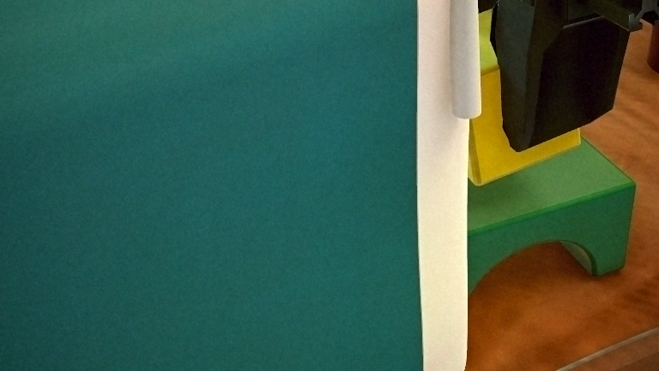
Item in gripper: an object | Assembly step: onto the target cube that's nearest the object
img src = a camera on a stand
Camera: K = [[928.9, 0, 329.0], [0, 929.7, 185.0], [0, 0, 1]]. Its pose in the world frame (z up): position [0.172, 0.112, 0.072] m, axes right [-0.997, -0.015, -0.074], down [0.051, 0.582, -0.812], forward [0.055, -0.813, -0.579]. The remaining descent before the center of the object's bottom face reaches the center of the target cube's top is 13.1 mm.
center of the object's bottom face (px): [501, 140]
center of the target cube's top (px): [506, 183]
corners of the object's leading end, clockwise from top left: [425, 135], [522, 98], [583, 146], [476, 189]
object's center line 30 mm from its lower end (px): [487, 35]
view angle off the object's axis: 57.1°
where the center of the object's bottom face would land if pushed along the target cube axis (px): [499, 182]

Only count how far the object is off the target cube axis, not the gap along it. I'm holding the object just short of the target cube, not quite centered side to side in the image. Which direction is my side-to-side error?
Leftward.

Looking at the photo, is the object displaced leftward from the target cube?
Yes

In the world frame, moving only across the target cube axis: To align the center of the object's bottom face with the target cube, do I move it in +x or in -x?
-x

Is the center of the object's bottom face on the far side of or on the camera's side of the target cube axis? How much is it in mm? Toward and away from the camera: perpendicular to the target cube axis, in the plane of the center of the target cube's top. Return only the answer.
0 mm

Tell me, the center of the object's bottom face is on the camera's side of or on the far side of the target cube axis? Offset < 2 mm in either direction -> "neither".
neither

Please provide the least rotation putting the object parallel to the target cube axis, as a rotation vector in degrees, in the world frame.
[-1, -8, 0]

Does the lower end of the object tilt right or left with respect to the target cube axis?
right

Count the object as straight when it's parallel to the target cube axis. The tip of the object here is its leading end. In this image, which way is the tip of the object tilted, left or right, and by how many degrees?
Right, 8.2 degrees

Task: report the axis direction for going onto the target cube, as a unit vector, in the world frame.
[0.00, 0.00, -1.00]

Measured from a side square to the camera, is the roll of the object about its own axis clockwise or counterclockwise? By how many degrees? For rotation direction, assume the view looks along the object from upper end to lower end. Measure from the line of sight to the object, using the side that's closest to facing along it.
counterclockwise, 24.2°

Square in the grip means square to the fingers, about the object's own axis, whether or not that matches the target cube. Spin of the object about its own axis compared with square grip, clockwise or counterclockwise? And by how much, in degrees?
clockwise, 0.2°
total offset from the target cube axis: 2 mm
